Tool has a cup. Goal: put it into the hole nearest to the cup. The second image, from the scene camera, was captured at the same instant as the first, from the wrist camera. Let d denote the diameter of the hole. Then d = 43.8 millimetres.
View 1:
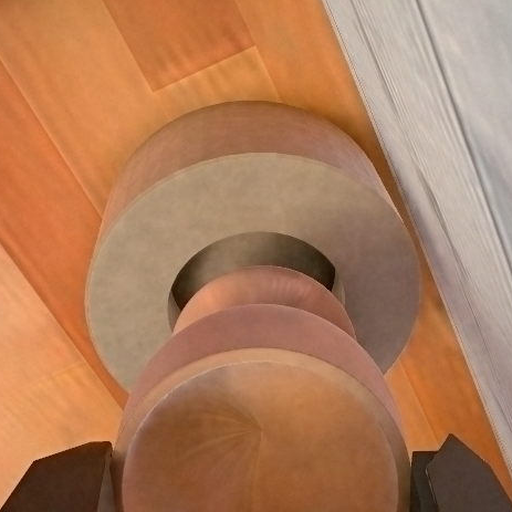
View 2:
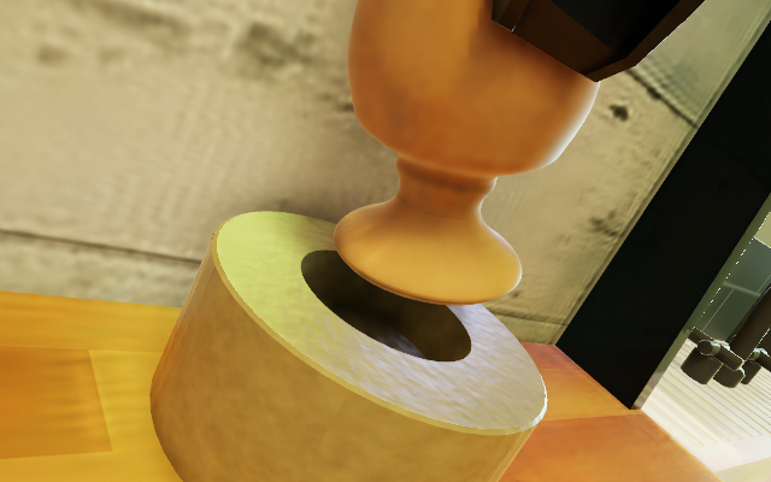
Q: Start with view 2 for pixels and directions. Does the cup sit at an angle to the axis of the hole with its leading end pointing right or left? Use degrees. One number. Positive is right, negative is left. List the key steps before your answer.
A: Leading end at (425, 256)
50 mm back along its center line: (480, 27)
If it were straight, that would be at (541, 50)
The difference has a component of 62.5 px left
At about 5.07 px/mm, that's 62.5 / 5.07 = 12.3 mm
Its tail end leans asin(12.3 / 50) = 14° that way, so its leading end points right
Final answer: 14
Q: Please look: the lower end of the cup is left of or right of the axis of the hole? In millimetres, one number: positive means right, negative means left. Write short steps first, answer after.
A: Leading end at (425, 256), hole at (388, 300)
Gap along the axis ≈ 13.1 mm
Pushed straight in, it lands at (399, 303)
Its miss has a component of 11.5 px right
Scale that way ≈ 4.3 px/mm
Offset = 11.5 / 4.3 = 2.7 mm
Final answer: 2.7
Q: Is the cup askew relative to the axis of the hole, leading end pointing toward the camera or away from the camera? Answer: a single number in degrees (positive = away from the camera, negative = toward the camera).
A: 12
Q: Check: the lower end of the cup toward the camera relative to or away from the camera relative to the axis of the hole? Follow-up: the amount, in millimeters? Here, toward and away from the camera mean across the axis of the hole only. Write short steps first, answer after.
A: View 2: leading end at (425, 256), hole at (388, 300)
View 1: leading end at (263, 353), hole at (257, 309)
Let g be the gap along the axis, d the offset away from view 2's camera, and s the offset to the right in view 2
s ≈ 2.7 mm
In view 2 it looks 12.9 mm out along the axis: 0.93 g + 0.36 d = 12.9
In view 1 it looks 0.4 mm across the axis (right is positive): 0.88 d - 0.48 s = 0.4
Solving: g = 13.1 mm, d = 1.9 mm
Final answer: 1.9 mm away
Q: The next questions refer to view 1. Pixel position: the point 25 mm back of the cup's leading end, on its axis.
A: (262, 400)
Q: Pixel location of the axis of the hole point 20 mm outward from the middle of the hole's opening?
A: (263, 362)
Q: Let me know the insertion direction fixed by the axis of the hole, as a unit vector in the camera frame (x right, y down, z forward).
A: [-0.09, -0.44, 0.89]
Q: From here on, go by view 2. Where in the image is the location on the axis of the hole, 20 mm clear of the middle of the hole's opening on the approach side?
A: (428, 226)
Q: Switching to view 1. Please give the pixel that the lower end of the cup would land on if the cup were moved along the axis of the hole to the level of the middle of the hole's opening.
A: (259, 319)
